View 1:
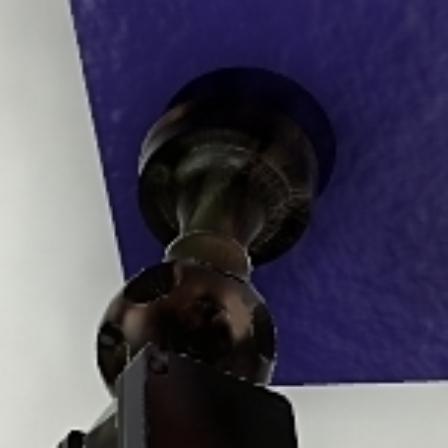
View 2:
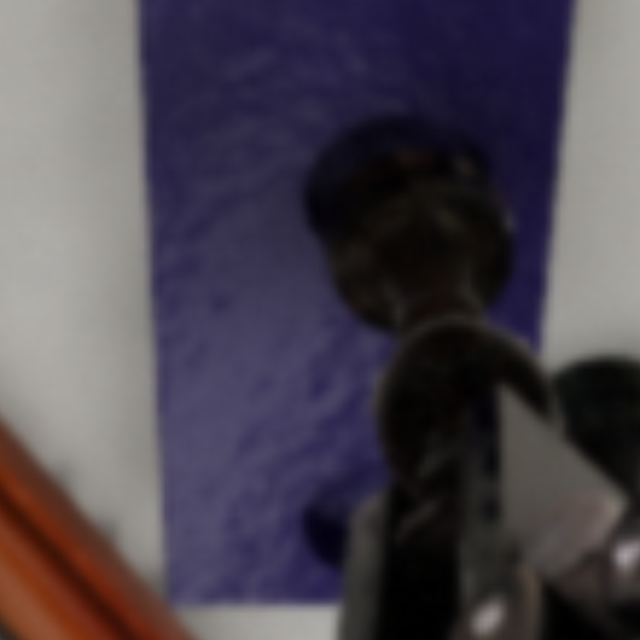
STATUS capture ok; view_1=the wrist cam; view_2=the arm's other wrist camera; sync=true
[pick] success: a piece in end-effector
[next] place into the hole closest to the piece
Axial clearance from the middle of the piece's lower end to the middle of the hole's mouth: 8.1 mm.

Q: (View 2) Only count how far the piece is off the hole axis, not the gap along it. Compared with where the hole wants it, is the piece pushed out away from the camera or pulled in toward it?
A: Pushed out
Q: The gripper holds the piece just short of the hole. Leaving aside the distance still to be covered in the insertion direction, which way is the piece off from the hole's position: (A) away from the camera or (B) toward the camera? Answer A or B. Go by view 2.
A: A
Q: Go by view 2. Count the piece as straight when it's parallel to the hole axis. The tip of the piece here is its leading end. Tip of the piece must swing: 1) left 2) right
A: 2
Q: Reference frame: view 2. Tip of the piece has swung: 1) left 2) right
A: 1
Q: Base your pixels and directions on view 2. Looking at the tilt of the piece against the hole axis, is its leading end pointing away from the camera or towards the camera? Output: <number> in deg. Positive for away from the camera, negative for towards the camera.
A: 5.1
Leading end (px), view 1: (230, 169)
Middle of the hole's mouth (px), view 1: (245, 149)
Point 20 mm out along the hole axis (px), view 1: (233, 208)
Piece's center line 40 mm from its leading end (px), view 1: (198, 325)
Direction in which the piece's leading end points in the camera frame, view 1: [0.09, -0.62, 0.78]
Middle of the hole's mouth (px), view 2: (398, 195)
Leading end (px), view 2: (414, 228)
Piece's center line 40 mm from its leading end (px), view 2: (452, 383)
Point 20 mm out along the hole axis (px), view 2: (411, 272)
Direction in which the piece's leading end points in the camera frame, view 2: [-0.03, -0.37, 0.93]
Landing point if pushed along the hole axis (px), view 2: (409, 198)
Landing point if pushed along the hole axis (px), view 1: (235, 146)
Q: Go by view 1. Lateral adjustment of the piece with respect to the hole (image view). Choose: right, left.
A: Right
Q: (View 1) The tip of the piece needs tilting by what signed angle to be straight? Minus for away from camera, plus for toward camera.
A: -5.4°
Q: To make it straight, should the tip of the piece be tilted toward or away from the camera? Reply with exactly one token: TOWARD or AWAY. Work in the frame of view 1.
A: AWAY
